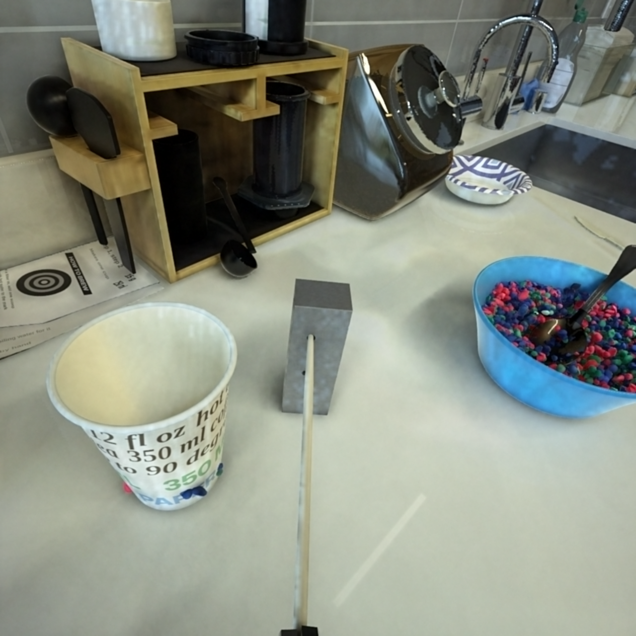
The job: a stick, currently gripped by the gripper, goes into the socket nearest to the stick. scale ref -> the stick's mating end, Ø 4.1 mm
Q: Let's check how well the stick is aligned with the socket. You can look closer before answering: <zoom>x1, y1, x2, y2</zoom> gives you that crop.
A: <zoom>260, 280, 360, 380</zoom>
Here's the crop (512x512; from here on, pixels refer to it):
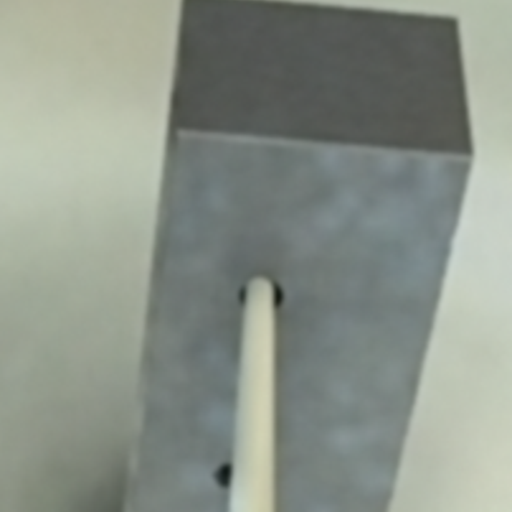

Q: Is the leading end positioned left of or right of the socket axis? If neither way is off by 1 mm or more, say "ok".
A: ok

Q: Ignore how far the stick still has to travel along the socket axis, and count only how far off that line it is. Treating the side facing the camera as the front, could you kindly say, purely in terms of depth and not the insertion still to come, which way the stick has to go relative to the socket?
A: Toward the back

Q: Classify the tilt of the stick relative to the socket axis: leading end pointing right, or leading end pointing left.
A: right

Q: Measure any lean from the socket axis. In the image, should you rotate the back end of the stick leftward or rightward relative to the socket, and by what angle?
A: Rightward, 2°

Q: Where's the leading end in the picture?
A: [259, 285]

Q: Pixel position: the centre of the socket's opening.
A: [261, 296]

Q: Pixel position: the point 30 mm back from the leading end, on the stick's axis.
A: [253, 461]

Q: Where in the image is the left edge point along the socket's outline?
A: [239, 296]

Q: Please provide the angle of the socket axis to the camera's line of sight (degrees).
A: 44 degrees

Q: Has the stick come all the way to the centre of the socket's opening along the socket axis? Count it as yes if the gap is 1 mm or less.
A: yes

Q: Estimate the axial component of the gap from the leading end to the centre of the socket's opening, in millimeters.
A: 0.2 mm

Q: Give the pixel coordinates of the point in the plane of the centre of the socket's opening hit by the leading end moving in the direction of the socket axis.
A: [259, 284]
